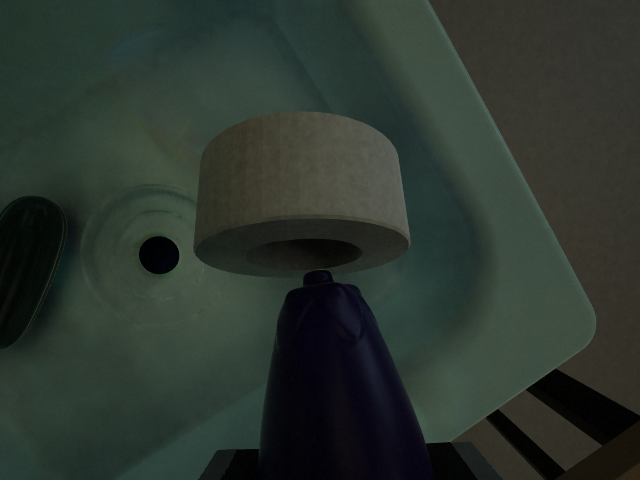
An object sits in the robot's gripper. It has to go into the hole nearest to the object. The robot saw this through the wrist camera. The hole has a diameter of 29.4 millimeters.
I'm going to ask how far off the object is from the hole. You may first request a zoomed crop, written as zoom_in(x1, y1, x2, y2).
zoom_in(230, 130, 580, 480)
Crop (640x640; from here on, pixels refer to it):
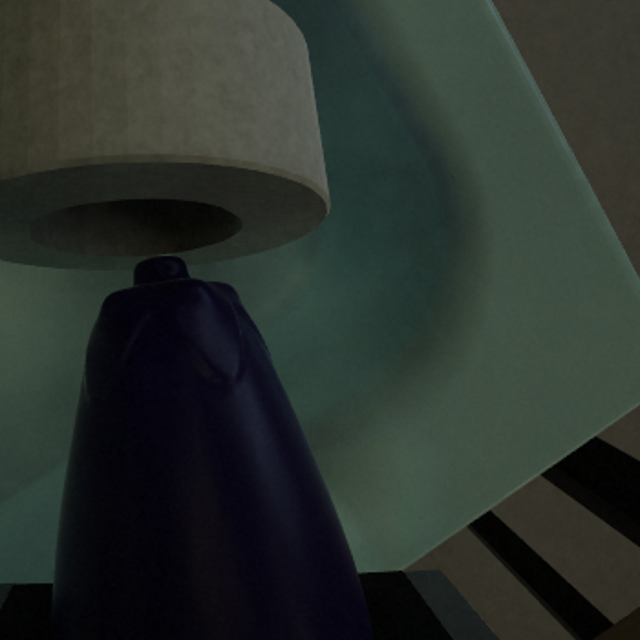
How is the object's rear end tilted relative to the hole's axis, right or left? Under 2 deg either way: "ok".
right
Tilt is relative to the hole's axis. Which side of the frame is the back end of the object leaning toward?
Right
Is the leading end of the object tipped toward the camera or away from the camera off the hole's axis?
toward
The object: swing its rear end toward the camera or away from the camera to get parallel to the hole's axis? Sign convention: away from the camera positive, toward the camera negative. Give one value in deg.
-2
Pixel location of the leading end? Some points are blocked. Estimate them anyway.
[158, 257]
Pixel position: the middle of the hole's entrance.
[136, 232]
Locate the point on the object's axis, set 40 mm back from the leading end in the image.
[205, 592]
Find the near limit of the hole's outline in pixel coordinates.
[132, 198]
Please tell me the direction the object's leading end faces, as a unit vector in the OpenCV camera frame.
[-0.14, -0.95, 0.27]
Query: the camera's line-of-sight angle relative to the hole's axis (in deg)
75 deg
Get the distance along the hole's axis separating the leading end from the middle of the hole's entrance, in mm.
4 mm
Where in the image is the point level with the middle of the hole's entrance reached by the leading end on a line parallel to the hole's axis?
[157, 230]
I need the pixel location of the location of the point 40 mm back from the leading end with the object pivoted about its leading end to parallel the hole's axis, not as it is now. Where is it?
[174, 601]
